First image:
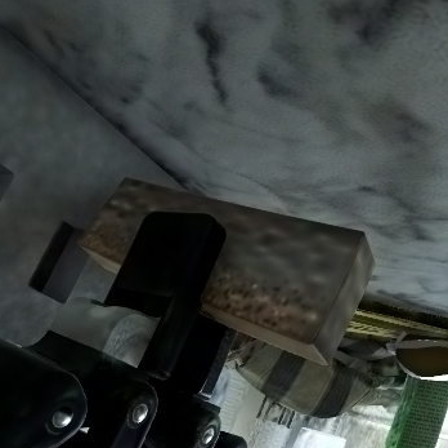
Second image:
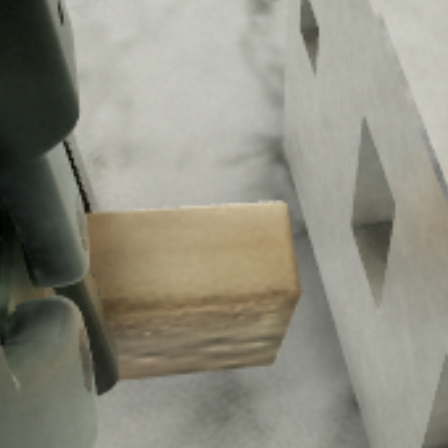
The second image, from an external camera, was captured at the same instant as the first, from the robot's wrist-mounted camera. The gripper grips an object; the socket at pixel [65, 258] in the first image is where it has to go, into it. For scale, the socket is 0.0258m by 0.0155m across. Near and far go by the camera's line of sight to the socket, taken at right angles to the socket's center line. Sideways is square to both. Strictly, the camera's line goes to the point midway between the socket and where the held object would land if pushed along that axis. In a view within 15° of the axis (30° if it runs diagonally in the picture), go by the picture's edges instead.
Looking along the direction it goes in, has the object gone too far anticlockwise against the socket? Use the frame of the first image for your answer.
No

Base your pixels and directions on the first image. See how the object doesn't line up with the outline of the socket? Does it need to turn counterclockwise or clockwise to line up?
counterclockwise

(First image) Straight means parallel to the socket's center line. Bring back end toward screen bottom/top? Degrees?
Toward screen top, 7.2°

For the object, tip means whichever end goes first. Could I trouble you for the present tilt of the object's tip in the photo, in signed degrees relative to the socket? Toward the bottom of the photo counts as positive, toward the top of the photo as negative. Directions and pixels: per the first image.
-7.2°

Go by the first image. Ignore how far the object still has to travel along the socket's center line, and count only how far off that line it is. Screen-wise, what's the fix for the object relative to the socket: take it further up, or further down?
Take it further down on the screen.

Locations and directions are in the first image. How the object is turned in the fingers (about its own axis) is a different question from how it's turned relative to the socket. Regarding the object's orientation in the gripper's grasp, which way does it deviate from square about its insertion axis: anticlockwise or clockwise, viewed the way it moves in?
Clockwise

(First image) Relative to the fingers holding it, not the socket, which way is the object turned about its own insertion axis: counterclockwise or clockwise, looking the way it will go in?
Clockwise

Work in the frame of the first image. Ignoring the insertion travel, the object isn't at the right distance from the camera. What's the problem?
It's too far from the camera.
